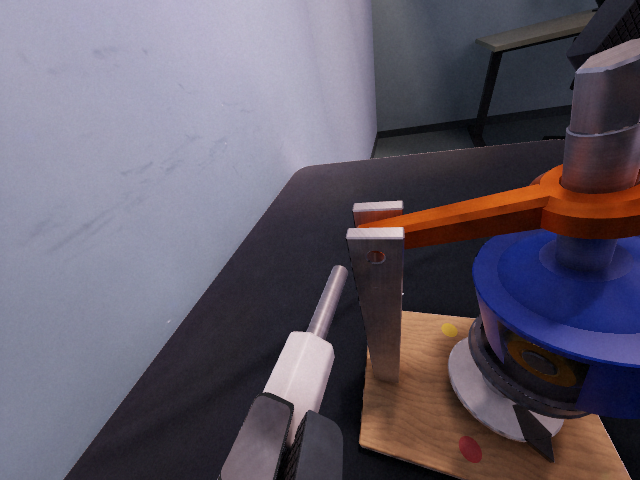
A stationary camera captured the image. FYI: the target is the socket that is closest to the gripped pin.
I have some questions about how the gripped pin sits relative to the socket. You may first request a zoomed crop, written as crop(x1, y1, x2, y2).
crop(320, 210, 450, 340)
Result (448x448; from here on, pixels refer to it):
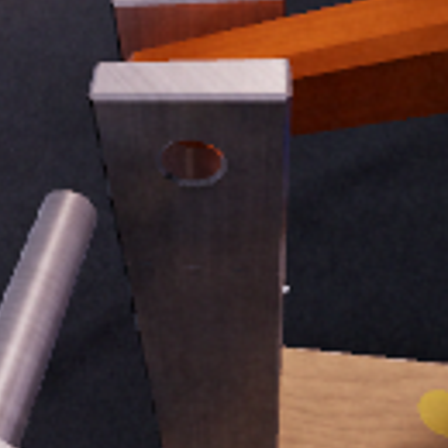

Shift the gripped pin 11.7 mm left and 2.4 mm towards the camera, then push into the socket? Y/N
No. That move goes the wrong way. Tilt the gripped pin's back end 6 deg right, pivoting on its leading end. Shift the gripped pin 11.7 mm right and 2.4 mm towards the camera. Then slide it straight in.
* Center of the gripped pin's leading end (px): (72, 203)
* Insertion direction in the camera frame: [0.25, -0.69, 0.68]
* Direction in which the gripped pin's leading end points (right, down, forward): [0.35, -0.65, 0.67]
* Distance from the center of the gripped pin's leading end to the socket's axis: 11.9 mm
